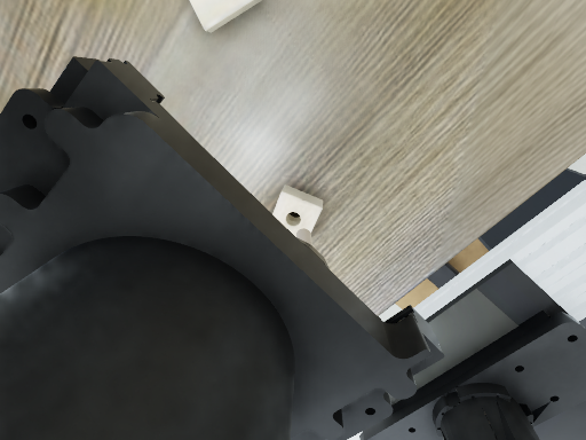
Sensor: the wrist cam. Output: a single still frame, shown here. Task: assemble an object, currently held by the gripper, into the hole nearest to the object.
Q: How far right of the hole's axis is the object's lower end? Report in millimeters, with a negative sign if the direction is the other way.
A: 8.6

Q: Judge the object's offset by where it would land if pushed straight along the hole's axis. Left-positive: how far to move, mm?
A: 8.6 mm

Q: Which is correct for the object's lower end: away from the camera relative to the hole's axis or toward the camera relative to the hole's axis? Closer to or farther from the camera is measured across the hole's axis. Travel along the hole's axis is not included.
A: toward

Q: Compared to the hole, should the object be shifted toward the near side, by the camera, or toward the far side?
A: Toward the far side, 2.6 mm.

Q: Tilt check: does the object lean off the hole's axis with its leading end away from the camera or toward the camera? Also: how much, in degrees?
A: Can't tell exactly from this view: somewhere between 17 degrees toward and 15 degrees away. I'd look again from closer, or from another side.

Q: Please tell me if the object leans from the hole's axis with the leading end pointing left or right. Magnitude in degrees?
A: Hard to tell from this view: probably between 20 degrees left and 10 degrees right. A closer look or another angle would help.

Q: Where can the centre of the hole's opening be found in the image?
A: (293, 219)

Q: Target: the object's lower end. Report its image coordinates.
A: (303, 234)

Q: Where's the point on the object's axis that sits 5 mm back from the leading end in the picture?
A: (303, 238)

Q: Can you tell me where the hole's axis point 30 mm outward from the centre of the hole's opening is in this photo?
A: (287, 239)

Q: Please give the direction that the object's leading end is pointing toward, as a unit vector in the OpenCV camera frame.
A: [0.01, -0.44, 0.90]

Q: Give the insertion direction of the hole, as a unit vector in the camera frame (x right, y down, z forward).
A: [0.12, -0.39, 0.91]

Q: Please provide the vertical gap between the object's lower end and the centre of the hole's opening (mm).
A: 23.9 mm

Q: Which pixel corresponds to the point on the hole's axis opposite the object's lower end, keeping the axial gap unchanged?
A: (288, 234)

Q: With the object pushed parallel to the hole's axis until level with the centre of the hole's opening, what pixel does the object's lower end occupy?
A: (306, 219)
